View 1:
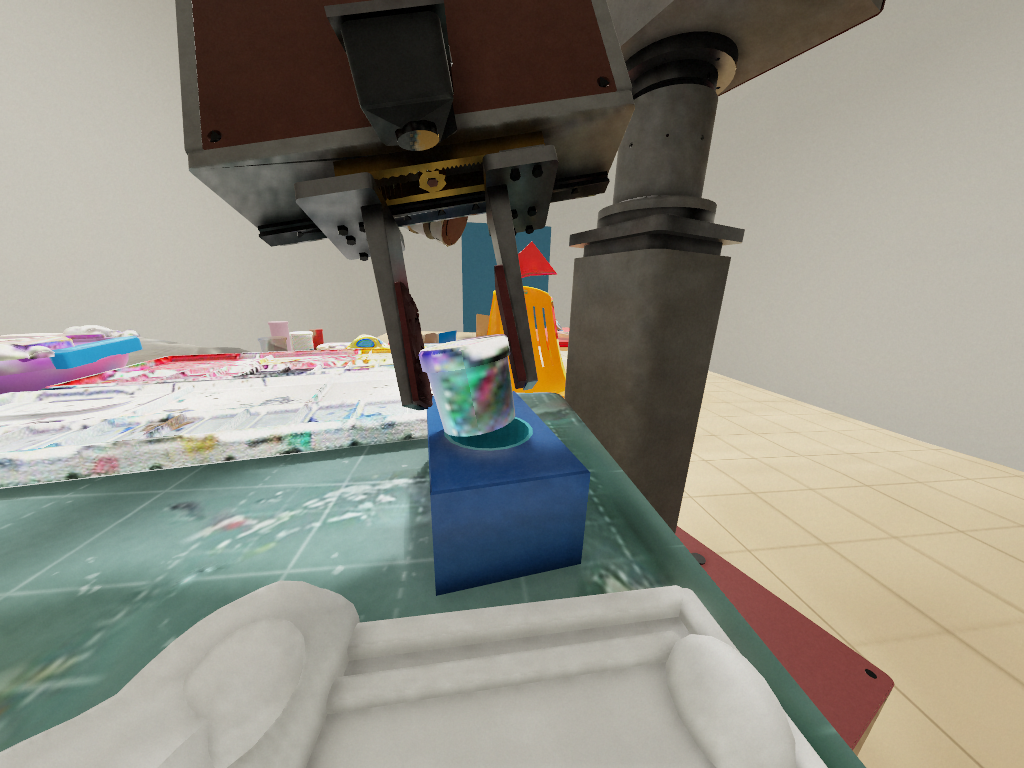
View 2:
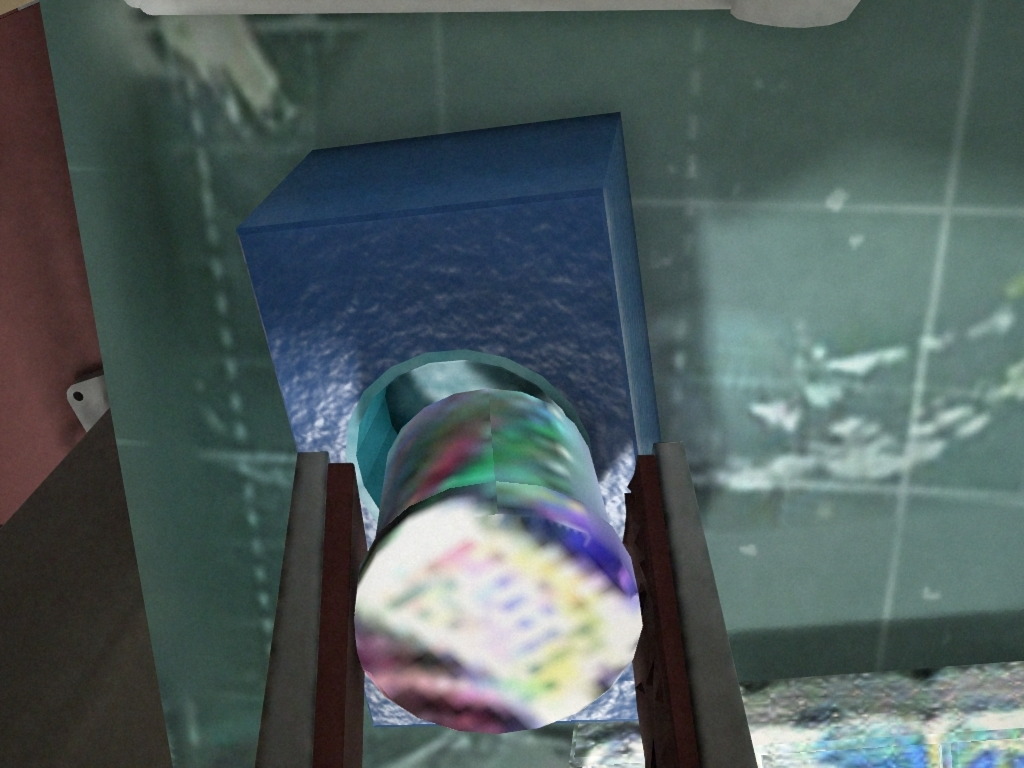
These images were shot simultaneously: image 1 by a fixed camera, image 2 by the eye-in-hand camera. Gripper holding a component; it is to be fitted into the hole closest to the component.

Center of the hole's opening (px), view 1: (488, 429)
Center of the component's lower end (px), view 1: (479, 421)
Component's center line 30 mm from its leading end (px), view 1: (463, 344)
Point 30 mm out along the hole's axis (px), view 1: (489, 354)
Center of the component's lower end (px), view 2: (488, 477)
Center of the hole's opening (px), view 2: (468, 463)
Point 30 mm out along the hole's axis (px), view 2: (424, 596)
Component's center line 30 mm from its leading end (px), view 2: (498, 630)
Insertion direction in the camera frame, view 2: [0.14, -0.46, 0.88]
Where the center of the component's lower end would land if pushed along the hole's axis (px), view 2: (493, 462)
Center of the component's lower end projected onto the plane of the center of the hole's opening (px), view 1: (480, 429)
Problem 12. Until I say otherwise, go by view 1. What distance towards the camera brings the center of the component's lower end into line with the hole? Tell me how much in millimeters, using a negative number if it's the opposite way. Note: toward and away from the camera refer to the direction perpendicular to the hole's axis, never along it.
0
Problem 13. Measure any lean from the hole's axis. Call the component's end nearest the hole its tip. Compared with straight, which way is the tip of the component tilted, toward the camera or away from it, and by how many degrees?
Toward the camera, 3°
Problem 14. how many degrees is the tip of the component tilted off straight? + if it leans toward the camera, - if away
+3°
